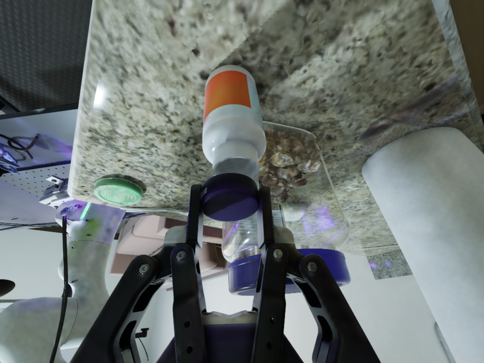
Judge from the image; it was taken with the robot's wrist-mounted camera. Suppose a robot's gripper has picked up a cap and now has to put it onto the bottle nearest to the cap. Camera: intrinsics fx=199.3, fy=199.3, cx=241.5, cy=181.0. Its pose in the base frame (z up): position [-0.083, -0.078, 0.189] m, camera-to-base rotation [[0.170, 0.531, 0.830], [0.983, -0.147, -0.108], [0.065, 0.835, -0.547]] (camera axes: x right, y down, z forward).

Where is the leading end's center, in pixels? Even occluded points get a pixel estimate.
(229, 190)
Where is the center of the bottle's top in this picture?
(236, 171)
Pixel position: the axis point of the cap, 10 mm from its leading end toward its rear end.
(230, 202)
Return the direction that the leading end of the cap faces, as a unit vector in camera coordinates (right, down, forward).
[-0.08, -0.78, 0.62]
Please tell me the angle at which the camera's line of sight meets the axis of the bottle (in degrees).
54
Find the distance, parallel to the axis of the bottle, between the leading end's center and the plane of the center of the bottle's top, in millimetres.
12.7 mm
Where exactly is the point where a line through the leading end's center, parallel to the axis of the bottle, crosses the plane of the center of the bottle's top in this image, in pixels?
(229, 176)
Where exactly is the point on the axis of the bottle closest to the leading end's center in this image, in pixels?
(237, 186)
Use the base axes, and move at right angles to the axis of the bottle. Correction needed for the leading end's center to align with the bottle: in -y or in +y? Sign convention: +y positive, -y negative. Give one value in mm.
6.2
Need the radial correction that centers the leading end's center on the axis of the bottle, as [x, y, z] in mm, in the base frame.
[-4.1, 6.2, 0.0]
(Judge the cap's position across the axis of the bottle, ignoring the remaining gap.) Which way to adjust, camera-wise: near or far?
Near.
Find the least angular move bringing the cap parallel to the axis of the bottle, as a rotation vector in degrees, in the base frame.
[2, 5, 0]
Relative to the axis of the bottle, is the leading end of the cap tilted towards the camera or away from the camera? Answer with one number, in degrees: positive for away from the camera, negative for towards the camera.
5
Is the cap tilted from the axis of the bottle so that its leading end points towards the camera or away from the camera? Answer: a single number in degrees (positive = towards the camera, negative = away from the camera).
-5
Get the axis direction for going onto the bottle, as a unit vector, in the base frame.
[0.00, 0.00, -1.00]
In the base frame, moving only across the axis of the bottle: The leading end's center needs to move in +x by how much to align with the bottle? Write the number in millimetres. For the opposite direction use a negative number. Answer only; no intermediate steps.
-4.1
